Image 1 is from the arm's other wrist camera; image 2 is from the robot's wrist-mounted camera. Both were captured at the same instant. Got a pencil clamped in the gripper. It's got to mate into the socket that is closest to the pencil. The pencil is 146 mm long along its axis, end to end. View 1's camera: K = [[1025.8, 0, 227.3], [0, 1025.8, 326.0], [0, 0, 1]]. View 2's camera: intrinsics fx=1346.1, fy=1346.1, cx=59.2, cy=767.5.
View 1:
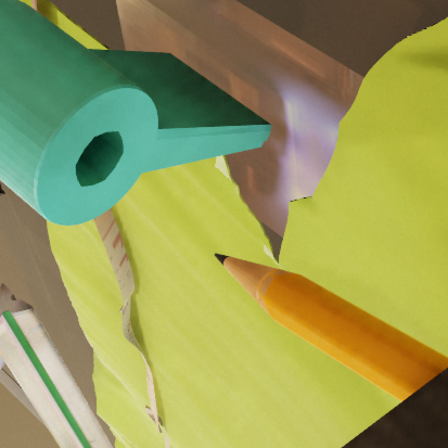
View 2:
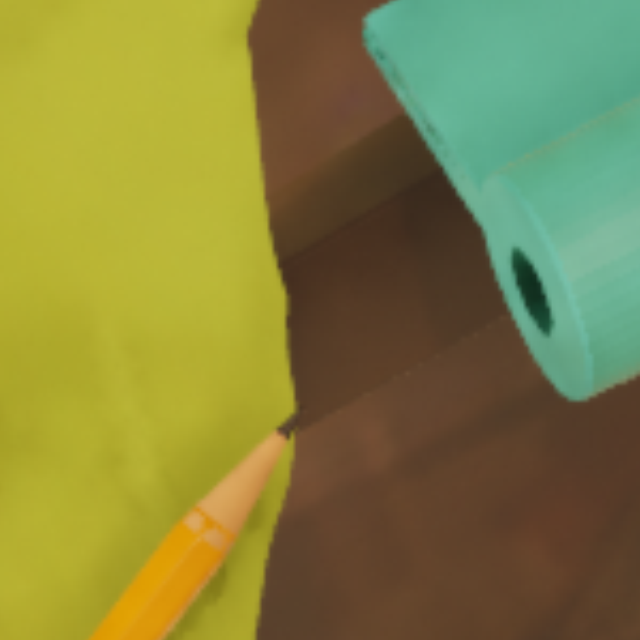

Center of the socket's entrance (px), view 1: x=99, y=159
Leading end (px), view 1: x=215, y=254
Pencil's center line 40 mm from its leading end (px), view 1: x=386, y=357
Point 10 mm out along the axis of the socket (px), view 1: x=141, y=192
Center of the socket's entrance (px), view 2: x=531, y=292
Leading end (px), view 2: x=302, y=407
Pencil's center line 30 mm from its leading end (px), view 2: x=143, y=617
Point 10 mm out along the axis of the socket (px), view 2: x=445, y=335
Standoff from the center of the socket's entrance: 0.0271 m
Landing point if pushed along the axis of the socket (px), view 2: x=532, y=291
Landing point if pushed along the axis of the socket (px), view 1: x=98, y=160
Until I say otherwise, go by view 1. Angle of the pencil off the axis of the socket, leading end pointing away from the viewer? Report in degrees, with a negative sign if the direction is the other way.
27
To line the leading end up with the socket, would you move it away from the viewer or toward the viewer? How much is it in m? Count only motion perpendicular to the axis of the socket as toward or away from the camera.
Away, 0.0001 m
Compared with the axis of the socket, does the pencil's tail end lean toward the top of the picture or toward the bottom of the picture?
Up
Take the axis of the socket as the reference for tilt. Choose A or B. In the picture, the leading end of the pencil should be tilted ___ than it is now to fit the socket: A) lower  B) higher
B
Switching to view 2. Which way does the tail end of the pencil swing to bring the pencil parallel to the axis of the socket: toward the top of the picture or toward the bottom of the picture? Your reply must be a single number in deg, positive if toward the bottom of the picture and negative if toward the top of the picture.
-27
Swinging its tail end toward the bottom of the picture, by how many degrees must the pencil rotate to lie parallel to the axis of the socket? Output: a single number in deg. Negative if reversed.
-27
